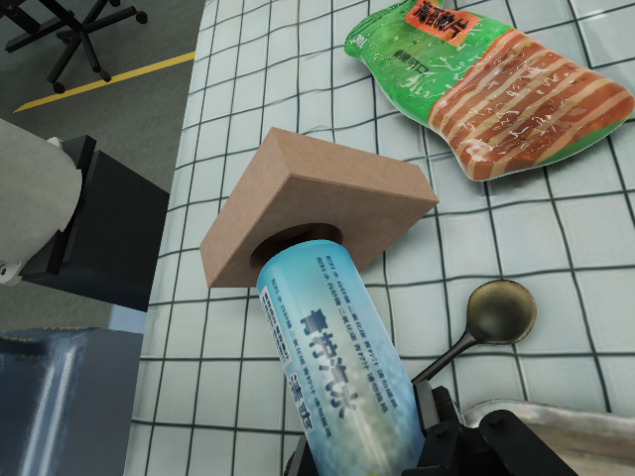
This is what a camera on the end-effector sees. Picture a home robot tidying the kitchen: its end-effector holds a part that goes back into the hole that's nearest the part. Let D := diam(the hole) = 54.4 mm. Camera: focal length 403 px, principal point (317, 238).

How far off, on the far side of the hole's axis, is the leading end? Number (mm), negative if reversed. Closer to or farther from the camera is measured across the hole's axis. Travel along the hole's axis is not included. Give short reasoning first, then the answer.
Leading end at (300, 264), hole at (297, 252)
Gap along the axis ≈ 7.9 mm
Pushed straight in, it lands at (296, 252)
Its miss has a component of 0.3 px toward the camera
Scale that way ≈ 0.85 px/mm
Offset = 0.3 / 0.85 = 0.4 mm
=> -0.4
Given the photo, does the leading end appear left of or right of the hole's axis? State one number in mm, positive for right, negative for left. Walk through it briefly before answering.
Leading end at (300, 264), hole at (297, 252)
Gap along the axis ≈ 7.9 mm
Pushed straight in, it lands at (296, 252)
Its miss has a component of 1.1 px left
Scale that way ≈ 1.79 px/mm
Offset = 1.1 / 1.79 = 0.6 mm
=> -0.6
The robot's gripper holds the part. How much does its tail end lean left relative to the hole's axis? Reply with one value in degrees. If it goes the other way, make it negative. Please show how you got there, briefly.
Leading end at (300, 264)
50 mm back along its center line: (334, 349)
If it were straight, that would be at (330, 350)
The difference has a component of 5.0 px right
At about 2.05 px/mm, that's 5.0 / 2.05 = 2.4 mm
Its tail end leans asin(2.4 / 50) = 3° that way, so its leading end points left
=> -3
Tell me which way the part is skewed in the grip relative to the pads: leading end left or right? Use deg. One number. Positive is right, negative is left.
-1
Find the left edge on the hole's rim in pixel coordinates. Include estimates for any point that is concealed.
(250, 268)
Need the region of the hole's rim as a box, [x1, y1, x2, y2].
[249, 222, 342, 277]
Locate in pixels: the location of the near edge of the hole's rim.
(288, 227)
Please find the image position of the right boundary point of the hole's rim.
(343, 236)
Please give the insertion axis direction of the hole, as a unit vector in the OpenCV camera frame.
[-0.31, -0.82, 0.49]
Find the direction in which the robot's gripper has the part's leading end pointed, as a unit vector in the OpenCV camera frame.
[-0.36, -0.80, 0.47]
